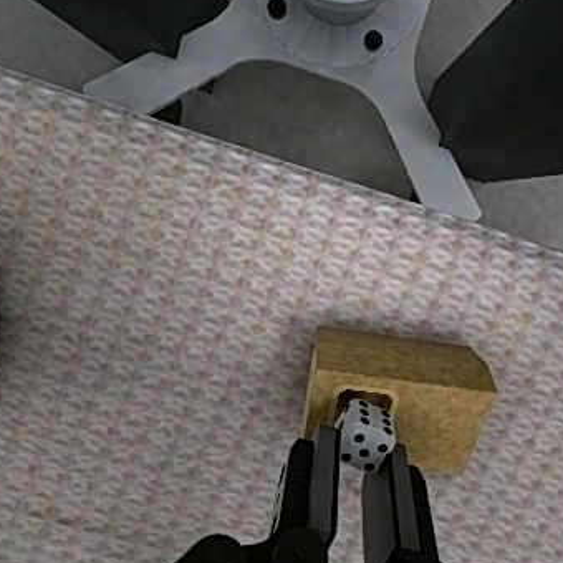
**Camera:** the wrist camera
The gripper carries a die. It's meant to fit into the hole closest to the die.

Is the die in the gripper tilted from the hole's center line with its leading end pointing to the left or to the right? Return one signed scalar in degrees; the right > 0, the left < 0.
-1.4

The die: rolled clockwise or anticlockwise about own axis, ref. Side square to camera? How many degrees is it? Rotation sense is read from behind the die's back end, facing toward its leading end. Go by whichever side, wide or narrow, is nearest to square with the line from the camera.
Clockwise, 33.0 degrees

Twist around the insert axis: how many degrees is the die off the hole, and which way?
19.2°, clockwise

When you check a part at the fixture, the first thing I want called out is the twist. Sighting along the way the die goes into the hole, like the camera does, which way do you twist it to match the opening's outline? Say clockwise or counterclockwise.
counterclockwise

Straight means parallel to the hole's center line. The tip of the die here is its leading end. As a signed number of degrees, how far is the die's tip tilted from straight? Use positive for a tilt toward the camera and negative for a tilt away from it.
-7.7°

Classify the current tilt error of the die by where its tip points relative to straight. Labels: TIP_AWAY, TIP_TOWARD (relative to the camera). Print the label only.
TIP_AWAY

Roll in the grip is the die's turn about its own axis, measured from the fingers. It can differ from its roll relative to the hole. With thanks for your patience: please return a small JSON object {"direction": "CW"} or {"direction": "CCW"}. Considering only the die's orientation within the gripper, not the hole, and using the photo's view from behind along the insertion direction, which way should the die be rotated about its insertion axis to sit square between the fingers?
{"direction": "CCW"}

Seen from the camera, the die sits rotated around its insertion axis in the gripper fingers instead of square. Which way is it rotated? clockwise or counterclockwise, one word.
clockwise

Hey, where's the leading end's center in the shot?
[361, 419]

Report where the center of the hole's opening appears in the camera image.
[362, 411]

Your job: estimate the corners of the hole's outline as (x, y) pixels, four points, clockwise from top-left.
[340, 388], [394, 395], [383, 433], [331, 427]

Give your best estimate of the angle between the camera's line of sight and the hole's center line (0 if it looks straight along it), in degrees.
45.4 degrees

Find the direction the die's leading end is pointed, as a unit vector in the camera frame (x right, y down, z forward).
[-0.02, -0.38, 0.93]

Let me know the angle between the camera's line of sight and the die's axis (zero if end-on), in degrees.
38.4 degrees

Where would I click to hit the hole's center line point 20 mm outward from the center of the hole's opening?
[364, 462]

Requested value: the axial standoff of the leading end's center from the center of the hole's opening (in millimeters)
3 mm

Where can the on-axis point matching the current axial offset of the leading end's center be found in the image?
[362, 418]

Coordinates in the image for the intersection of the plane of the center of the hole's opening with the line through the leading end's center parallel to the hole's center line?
[361, 412]
